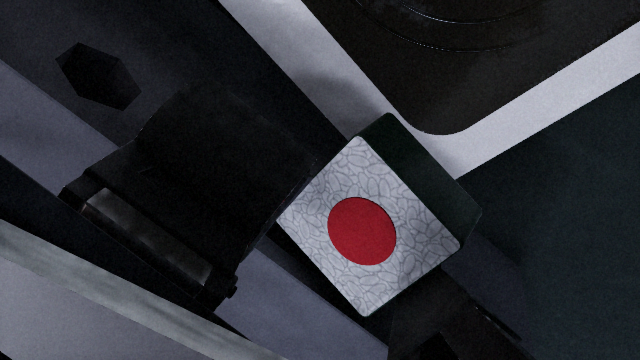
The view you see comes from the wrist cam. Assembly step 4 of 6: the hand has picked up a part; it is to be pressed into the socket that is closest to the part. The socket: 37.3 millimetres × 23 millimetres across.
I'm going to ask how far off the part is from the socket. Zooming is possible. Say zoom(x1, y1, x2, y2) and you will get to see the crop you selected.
zoom(240, 90, 510, 360)
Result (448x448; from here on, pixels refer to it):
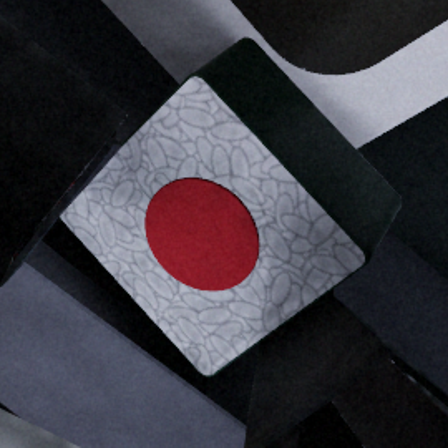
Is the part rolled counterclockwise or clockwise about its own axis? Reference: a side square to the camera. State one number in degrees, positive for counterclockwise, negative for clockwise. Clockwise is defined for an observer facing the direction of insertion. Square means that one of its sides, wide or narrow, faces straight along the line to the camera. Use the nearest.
3.0
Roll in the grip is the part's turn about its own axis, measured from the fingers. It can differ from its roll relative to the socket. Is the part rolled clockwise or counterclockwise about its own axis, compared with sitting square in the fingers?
Clockwise
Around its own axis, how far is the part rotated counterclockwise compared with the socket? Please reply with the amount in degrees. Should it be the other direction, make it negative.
-20.3
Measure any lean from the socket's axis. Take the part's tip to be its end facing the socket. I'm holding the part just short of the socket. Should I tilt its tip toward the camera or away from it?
Toward the camera.
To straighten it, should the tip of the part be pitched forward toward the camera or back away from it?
The tip should be pitched forward toward the camera.
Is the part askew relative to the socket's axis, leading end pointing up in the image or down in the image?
Down
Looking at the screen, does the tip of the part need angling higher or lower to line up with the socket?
Higher
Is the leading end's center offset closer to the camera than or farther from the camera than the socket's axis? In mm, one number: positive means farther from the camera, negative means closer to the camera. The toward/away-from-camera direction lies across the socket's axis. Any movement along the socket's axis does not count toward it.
-2.8
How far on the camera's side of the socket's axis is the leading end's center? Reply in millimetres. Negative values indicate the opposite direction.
2.8
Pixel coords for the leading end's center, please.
[156, 268]
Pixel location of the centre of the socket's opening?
[129, 255]
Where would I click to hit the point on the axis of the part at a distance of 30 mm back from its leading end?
[276, 165]
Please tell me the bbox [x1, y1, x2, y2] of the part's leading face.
[52, 167, 251, 382]
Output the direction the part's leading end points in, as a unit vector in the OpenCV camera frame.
[-0.59, 0.59, 0.56]
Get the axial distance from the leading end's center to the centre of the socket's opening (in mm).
4.7 mm
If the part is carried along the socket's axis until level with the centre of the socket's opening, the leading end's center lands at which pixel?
[138, 282]
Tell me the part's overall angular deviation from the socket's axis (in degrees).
4.0°
